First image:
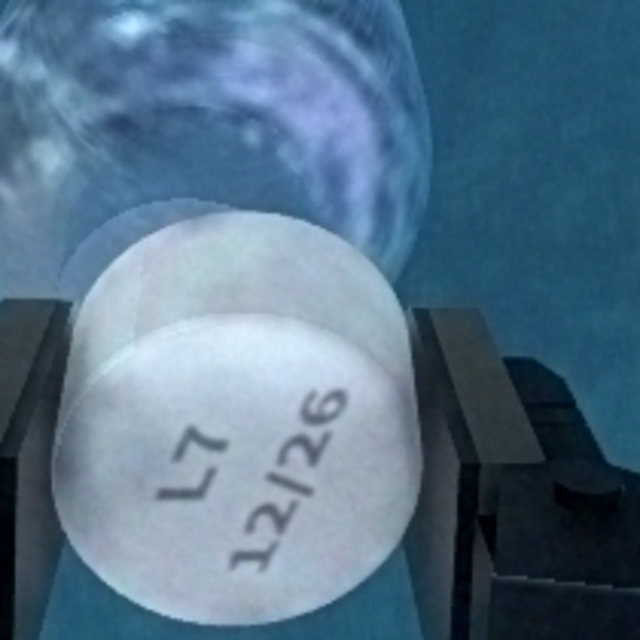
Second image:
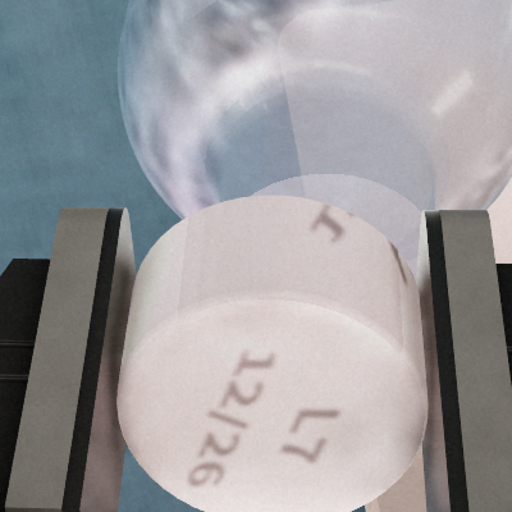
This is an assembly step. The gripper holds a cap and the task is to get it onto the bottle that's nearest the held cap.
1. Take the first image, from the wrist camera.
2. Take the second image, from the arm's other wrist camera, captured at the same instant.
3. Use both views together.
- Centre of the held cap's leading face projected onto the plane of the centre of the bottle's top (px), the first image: [241, 317]
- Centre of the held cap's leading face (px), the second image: [275, 311]
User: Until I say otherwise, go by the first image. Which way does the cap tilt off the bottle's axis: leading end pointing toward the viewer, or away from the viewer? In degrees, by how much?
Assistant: 4 degrees toward
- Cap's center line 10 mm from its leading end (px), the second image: [272, 373]
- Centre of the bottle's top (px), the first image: [184, 319]
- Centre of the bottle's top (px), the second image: [326, 261]
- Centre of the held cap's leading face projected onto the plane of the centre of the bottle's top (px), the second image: [278, 262]
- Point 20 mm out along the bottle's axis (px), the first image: [176, 434]
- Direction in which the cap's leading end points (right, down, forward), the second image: [0.05, -0.50, 0.86]
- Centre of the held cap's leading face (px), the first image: [241, 360]
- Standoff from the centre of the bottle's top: 8 mm
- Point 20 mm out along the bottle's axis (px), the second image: [325, 391]
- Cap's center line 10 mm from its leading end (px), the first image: [240, 425]
